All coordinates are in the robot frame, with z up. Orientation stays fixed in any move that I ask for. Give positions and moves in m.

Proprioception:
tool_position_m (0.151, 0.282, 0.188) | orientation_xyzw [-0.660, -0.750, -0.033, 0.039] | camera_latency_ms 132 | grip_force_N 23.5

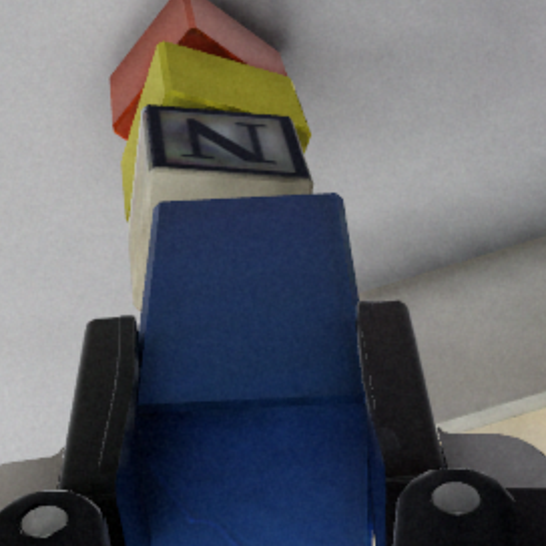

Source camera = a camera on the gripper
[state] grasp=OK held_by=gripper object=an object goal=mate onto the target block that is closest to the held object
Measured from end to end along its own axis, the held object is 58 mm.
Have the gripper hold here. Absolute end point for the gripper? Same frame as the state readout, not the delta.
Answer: (0.151, 0.282, 0.188)
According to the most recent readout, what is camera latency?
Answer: 132 ms
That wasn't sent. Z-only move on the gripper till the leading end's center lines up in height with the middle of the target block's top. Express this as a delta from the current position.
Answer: (0.000, 0.000, -0.031)
